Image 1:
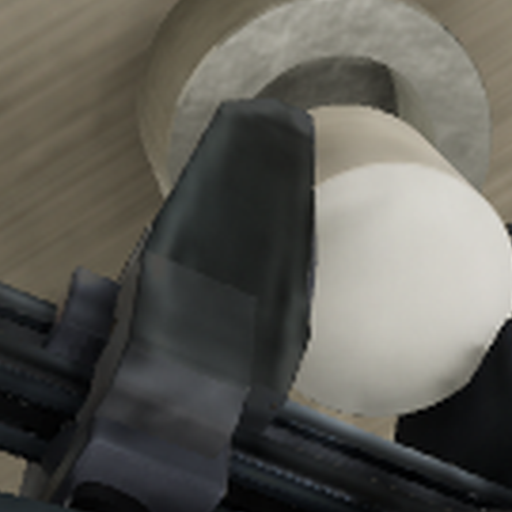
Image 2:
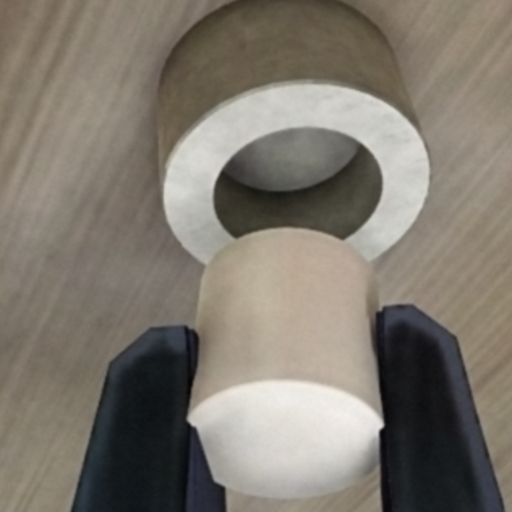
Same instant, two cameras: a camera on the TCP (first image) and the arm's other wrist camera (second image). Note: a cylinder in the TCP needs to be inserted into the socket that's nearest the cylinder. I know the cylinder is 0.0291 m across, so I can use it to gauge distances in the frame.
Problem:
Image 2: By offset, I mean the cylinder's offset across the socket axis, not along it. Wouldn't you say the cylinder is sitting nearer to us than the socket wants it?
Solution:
No
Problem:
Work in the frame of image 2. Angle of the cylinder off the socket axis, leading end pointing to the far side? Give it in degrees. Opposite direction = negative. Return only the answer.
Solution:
3
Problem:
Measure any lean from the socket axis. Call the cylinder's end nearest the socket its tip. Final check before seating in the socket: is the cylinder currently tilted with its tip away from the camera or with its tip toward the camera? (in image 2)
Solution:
It is tilted with its tip 3° away from the camera.
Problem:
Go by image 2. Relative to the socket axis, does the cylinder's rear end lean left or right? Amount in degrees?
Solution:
left, 8°
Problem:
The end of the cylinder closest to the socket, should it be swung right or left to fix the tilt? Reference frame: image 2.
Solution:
It should be swung left.
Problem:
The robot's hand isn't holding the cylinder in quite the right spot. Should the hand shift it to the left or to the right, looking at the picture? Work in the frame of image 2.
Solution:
It should shift it to the right.
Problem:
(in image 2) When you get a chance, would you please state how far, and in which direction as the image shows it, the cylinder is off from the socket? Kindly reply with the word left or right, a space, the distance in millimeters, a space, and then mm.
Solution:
left 4.4 mm
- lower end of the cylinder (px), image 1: x=339, y=215
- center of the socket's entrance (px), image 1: x=333, y=158
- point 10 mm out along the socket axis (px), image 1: x=353, y=184
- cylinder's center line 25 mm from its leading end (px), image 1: x=378, y=280
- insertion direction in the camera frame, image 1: [-0.22, -0.40, 0.89]
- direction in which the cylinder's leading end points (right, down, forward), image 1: [-0.13, -0.30, 0.94]
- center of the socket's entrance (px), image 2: x=298, y=195
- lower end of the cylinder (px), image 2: x=289, y=291
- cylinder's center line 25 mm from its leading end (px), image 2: x=285, y=417
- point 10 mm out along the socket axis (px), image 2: x=306, y=234
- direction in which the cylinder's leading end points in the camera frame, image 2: [0.00, -0.70, 0.71]
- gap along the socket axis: 20.3 mm
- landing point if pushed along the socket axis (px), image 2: x=276, y=207
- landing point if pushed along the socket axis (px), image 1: x=300, y=160
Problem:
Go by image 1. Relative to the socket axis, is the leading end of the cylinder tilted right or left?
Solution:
right
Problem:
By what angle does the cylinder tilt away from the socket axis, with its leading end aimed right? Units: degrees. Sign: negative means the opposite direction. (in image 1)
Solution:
6
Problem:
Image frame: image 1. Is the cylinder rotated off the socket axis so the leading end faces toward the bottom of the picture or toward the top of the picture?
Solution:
down
